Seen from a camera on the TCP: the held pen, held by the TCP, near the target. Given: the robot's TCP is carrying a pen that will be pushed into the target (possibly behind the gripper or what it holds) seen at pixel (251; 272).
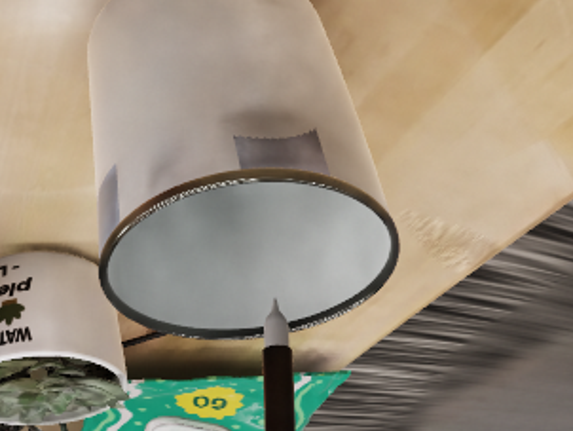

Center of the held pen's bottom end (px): (274, 298)
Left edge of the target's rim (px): (112, 297)
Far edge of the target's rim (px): (264, 336)
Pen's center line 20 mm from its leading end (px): (278, 369)
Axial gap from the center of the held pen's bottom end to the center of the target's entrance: 3.6 mm
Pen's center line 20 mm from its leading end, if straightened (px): (286, 368)
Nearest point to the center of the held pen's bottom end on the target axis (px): (254, 284)

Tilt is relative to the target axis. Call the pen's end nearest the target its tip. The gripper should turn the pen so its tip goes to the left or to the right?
So the tip goes to the left.

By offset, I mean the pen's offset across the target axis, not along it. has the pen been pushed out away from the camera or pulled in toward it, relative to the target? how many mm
pushed out away from the camera, 7.9 mm

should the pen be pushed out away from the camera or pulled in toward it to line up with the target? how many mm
pulled in toward the camera, 7.9 mm
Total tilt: 6°
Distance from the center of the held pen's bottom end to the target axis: 9.1 mm
